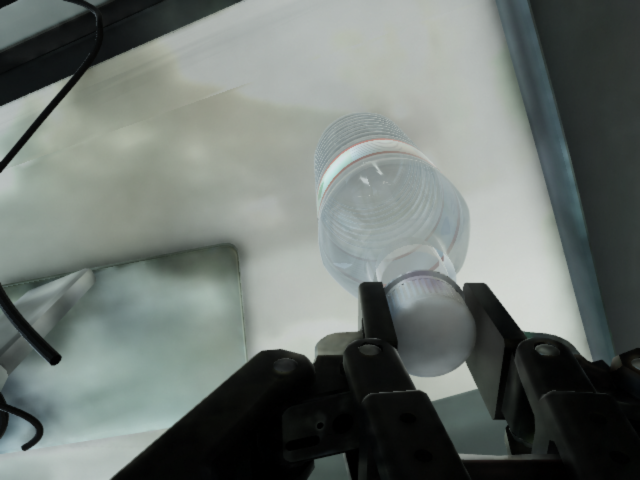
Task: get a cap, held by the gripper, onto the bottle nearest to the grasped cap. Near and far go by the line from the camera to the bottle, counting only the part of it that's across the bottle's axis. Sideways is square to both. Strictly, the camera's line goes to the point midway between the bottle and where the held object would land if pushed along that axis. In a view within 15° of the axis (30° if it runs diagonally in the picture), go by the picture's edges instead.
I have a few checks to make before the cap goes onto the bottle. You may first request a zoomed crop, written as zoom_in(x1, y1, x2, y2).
zoom_in(330, 230, 490, 390)
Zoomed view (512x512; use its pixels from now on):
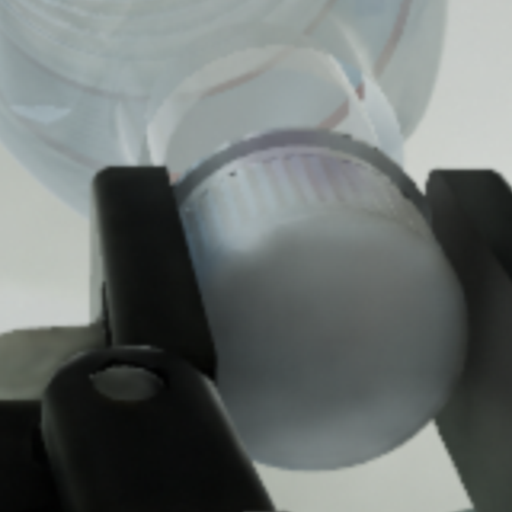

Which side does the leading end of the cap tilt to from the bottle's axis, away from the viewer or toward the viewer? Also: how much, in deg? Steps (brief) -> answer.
If it were straight, the cap would be seen about 30° from end-on
It's seen about 28° from end-on
Its tail end leans 30 - 28 = 2° toward the viewer, so its leading end points away from the viewer
=> away, 2°

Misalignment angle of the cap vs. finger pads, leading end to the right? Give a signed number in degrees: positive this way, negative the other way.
0

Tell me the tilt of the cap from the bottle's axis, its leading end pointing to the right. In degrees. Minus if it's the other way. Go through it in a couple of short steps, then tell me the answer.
Leading end at (288, 261)
10 mm back along its center line: (308, 311)
If it were straight, that would be at (310, 314)
The difference has a component of 0.6 px to the left
At about 11.52 px/mm, that's 0.6 / 11.52 = 0.1 mm
Its tail end leans asin(0.1 / 10) = 1° that way, so its leading end points to the right
=> 1

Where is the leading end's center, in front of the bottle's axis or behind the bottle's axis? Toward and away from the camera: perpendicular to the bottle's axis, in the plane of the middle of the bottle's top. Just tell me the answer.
behind

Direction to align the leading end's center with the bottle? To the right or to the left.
right

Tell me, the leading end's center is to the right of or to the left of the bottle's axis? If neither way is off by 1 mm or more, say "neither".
left
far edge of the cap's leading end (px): (339, 381)
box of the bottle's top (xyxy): [161, 68, 381, 268]
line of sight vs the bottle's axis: 27°
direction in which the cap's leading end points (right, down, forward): [-0.01, -0.32, 0.95]
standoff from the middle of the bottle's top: 15.5 mm
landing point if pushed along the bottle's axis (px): (259, 189)
